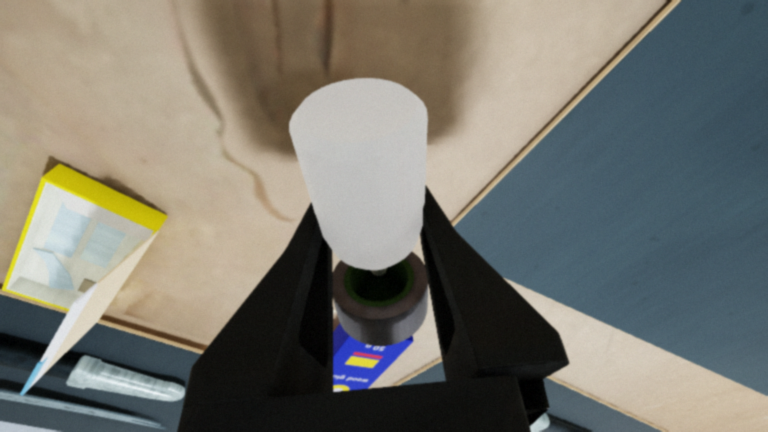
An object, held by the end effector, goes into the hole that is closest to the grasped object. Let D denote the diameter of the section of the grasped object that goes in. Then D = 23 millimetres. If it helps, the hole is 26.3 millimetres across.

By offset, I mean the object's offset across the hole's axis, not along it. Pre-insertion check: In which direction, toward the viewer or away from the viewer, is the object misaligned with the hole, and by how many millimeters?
Away from the viewer, 4.2 mm
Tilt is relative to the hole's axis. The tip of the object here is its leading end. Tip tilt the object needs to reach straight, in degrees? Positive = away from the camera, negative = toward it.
-7.3°
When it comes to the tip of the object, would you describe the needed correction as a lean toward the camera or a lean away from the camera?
Toward
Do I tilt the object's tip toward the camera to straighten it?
Yes.
